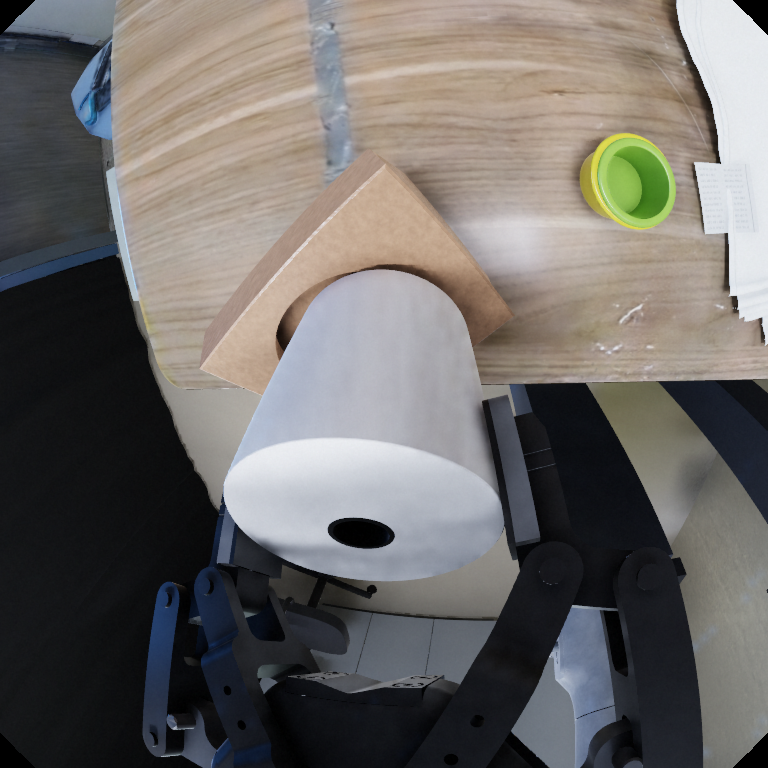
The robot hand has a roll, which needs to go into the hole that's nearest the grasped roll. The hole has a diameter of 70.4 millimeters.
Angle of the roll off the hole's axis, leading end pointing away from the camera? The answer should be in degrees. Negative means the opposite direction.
15
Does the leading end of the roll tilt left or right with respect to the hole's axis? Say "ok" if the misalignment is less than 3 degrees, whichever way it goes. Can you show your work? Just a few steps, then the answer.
Leading end at (383, 350)
50 mm back along its center line: (372, 442)
If it were straight, that would be at (421, 456)
The difference has a component of 42.3 px left
At about 3.22 px/mm, that's 42.3 / 3.22 = 13.1 mm
Its back end leans asin(13.1 / 50) = 15° that way, so its leading end points right
Final answer: Right
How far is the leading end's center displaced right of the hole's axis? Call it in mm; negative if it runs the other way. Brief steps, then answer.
Leading end at (383, 350), hole at (356, 340)
Gap along the axis ≈ 13.5 mm
Pushed straight in, it lands at (375, 328)
Its miss has a component of 22.1 px right
Scale that way ≈ 2.3 px/mm
Offset = 22.1 / 2.3 = 9.6 mm
Final answer: 9.6
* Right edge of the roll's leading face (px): (469, 335)
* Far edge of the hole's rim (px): (373, 387)
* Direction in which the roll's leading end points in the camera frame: [0.07, -0.62, 0.78]
